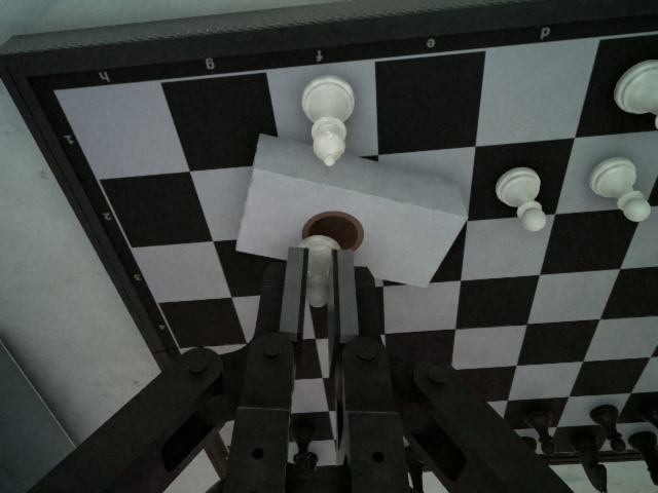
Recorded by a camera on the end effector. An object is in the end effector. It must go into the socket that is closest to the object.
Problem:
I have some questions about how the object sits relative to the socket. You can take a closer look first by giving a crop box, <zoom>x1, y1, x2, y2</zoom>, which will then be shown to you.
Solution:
<zoom>230, 180, 370, 320</zoom>
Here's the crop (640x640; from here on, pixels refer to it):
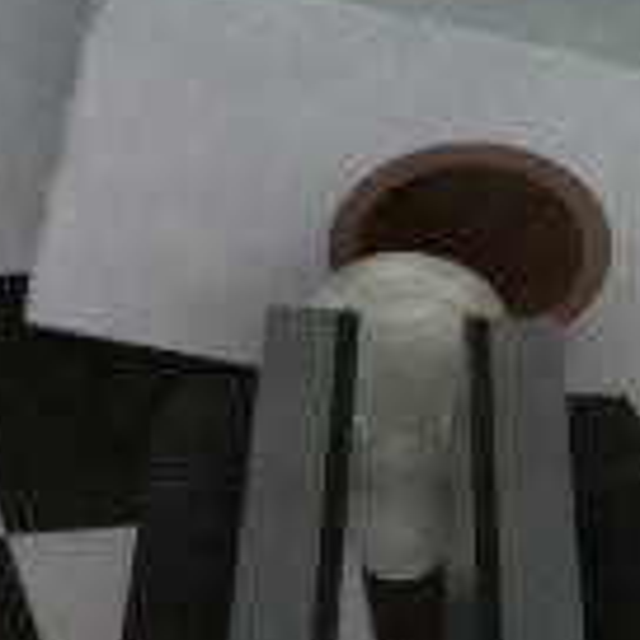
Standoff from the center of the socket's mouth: 2.5 mm
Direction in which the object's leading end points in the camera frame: [0.01, -0.67, 0.75]
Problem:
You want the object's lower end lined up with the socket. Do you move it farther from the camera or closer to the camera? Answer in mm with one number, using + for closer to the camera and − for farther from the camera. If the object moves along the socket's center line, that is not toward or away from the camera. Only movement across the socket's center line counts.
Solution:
5.3
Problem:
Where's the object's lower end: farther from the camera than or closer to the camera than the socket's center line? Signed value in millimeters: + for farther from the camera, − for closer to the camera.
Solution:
5.3
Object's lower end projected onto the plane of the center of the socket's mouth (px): [406, 303]
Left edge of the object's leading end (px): [304, 323]
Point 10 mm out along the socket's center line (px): [471, 339]
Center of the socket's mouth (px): [469, 253]
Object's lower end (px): [406, 323]
